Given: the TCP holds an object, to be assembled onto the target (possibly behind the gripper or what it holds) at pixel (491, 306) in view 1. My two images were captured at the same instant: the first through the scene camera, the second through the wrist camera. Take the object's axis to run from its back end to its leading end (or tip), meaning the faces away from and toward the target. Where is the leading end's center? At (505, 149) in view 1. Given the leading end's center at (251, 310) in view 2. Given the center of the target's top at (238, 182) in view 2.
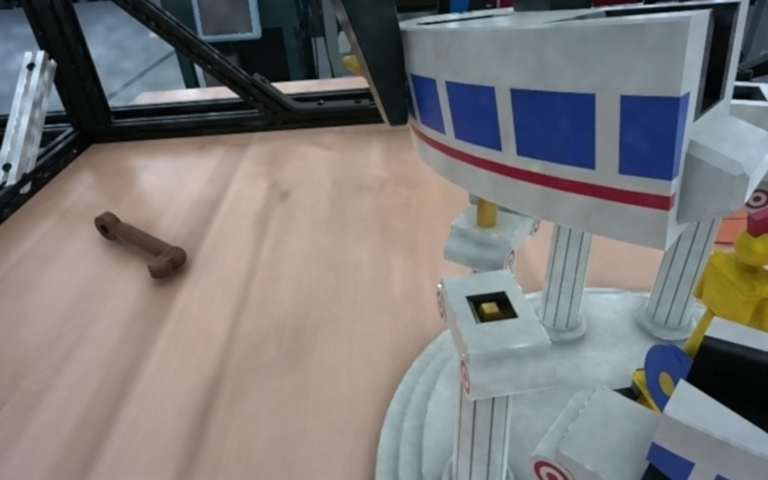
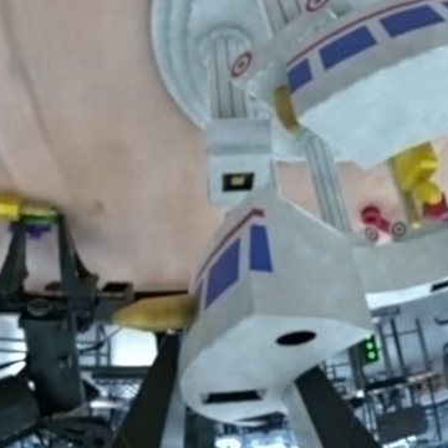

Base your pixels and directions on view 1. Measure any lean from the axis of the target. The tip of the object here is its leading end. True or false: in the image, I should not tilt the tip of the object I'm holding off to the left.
False
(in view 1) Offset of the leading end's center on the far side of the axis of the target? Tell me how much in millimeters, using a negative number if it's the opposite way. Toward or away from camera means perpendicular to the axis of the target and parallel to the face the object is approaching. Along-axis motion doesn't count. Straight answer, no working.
-1.8
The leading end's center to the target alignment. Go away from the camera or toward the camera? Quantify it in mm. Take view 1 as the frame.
1.8 mm away
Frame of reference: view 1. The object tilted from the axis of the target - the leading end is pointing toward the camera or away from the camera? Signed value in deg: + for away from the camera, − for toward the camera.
-8
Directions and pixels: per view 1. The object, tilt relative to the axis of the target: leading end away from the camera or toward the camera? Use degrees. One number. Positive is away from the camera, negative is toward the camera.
-8
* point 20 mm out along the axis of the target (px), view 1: (495, 248)
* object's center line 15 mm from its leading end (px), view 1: (505, 80)
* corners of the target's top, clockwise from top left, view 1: (438, 277), (510, 267), (554, 341), (468, 354)
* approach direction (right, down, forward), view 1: [0.06, 0.83, 0.55]
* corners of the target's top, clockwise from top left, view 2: (205, 155), (272, 152), (264, 204), (209, 208)
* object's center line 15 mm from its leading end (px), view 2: (257, 355)
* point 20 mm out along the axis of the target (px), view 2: (243, 229)
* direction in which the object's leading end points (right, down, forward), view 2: [-0.12, -0.78, 0.62]
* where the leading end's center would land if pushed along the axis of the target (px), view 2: (237, 185)
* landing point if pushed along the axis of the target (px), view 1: (493, 311)
